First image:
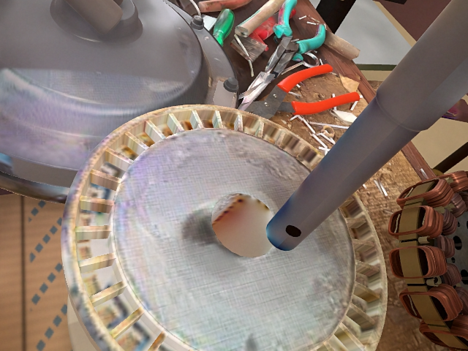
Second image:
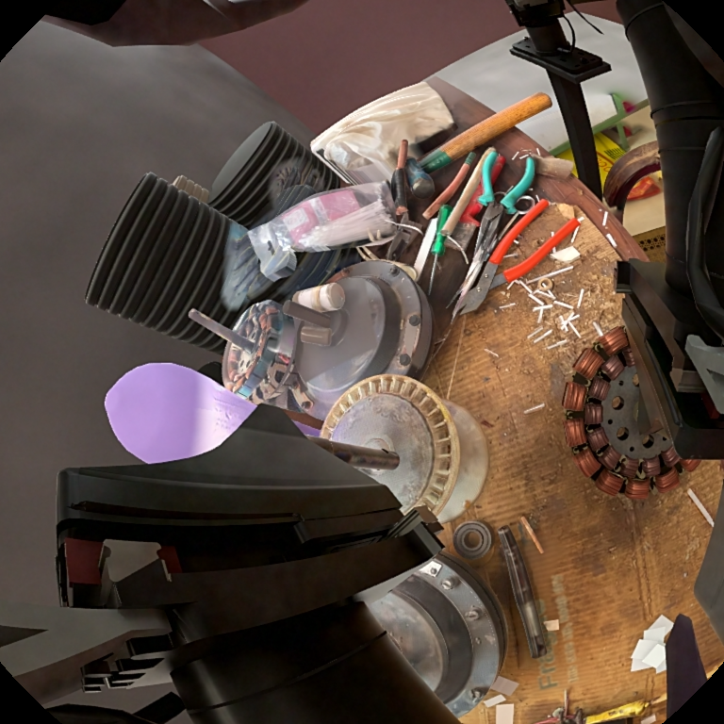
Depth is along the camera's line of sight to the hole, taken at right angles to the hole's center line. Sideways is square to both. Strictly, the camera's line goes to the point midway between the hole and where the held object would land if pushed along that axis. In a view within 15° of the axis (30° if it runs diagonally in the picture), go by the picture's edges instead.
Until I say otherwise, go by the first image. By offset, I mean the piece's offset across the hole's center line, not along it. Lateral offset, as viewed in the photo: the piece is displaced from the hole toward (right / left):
Right
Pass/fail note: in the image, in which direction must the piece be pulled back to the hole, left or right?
Left
